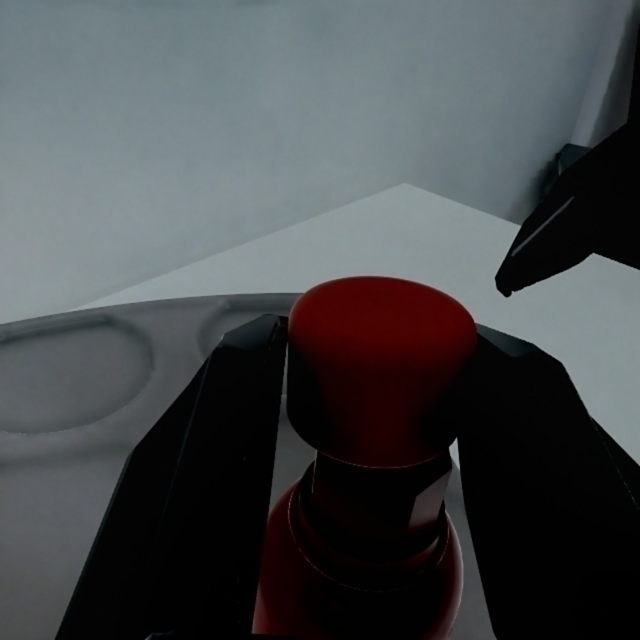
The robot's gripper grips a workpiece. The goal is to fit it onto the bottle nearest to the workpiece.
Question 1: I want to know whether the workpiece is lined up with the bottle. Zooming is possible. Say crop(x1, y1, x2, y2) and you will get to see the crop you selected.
crop(230, 210, 520, 500)
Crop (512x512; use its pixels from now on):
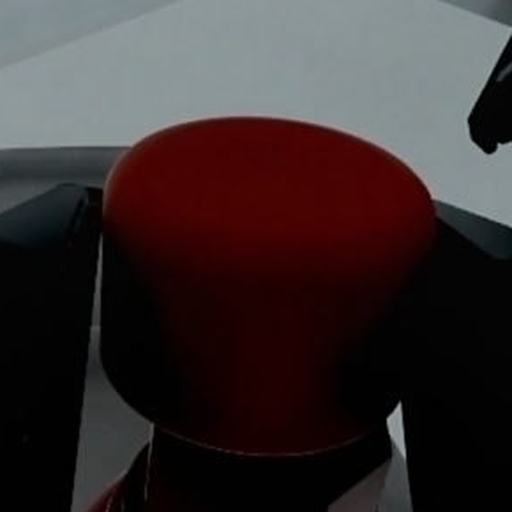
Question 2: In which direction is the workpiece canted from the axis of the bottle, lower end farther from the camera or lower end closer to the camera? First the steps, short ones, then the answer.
If it were straight, the workpiece would be seen about 48° from end-on
It's seen about 54° from end-on
Its rear end leans 54 - 48 = 6° farther from the camera, so its lower end points closer to the camera
=> closer
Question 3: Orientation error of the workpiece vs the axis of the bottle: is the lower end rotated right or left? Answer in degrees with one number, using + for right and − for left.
3
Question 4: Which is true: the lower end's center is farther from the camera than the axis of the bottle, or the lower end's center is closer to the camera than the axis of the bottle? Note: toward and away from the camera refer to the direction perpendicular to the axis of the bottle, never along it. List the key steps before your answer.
Lower end at (251, 354), bottle at (272, 405)
Gap along the axis ≈ 4.6 mm
Pushed straight on, it lands at (245, 387)
Its miss has a component of 12.7 px farther from the camera
Scale that way ≈ 6.96 px/mm
Offset = 12.7 / 6.96 = 1.8 mm
=> farther
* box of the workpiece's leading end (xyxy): [99, 273, 405, 458]
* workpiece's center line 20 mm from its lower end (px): (271, 175)
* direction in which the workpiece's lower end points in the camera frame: [-0.05, 0.89, 0.46]
